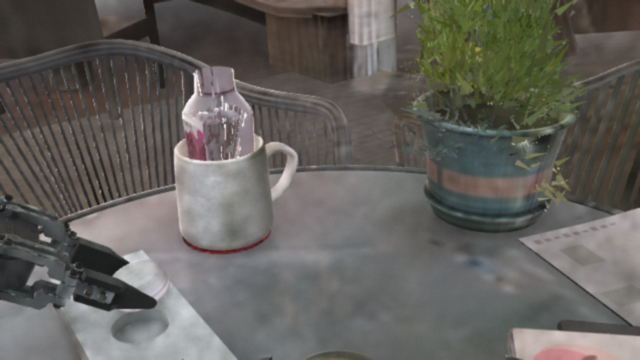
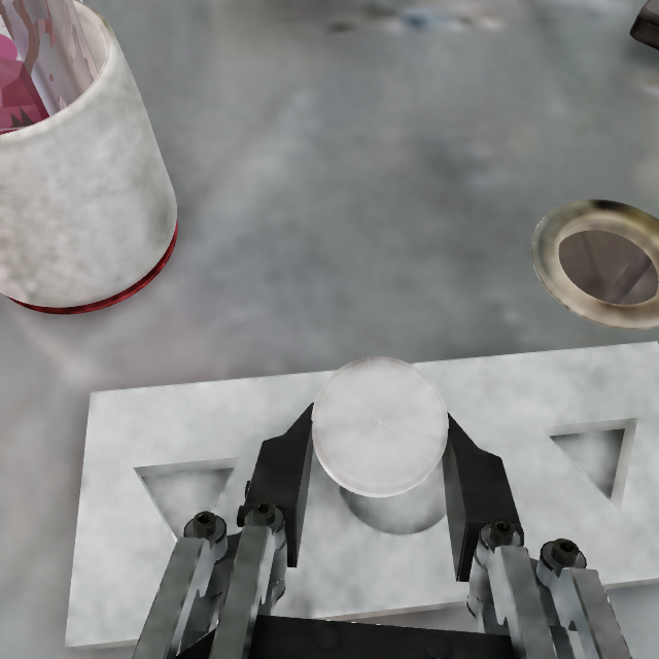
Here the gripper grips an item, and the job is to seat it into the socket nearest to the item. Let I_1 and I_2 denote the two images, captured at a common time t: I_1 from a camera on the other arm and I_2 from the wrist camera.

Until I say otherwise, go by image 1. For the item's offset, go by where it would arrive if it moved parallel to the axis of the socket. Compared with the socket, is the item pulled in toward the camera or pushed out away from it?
Pushed out
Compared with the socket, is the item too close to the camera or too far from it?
Too far
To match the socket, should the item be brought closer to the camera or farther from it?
Closer
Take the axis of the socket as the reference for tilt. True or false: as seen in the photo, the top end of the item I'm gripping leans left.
True
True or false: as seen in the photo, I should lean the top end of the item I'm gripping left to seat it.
False
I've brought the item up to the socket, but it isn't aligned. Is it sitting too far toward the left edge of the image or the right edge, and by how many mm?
The right edge, 6 mm
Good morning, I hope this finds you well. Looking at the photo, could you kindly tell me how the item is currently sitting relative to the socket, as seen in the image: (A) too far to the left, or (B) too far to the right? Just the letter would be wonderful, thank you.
B
